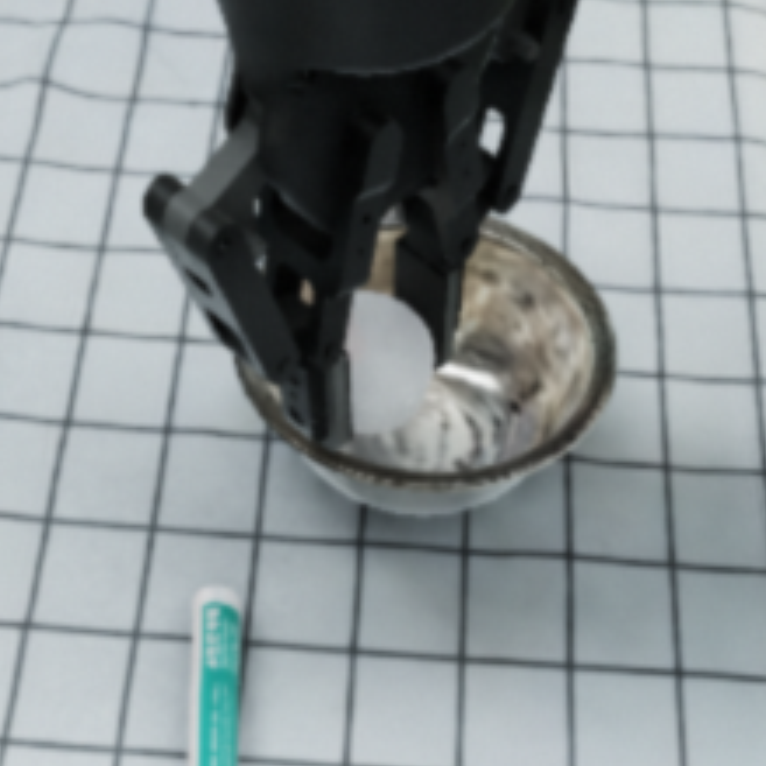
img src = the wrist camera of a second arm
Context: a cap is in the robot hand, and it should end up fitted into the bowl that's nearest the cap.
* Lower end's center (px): x=365, y=377
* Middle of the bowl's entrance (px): x=426, y=340
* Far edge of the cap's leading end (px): x=371, y=321
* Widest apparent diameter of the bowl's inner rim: 345 px
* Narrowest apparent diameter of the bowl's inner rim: 252 px
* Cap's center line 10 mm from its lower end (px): x=370, y=357
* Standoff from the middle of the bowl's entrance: 10.0 mm
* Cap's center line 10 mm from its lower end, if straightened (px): x=366, y=351
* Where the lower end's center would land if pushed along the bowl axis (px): x=363, y=402
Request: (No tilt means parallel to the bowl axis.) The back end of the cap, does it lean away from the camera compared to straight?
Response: No
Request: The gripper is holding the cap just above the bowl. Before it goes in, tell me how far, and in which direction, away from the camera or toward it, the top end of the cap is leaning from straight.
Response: 14 degrees, toward the camera
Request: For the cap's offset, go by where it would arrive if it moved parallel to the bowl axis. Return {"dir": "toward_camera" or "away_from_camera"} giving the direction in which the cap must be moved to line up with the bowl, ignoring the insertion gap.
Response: {"dir": "away_from_camera"}
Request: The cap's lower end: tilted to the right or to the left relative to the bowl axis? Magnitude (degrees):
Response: Left, 8°
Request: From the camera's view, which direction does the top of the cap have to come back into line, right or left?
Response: Left
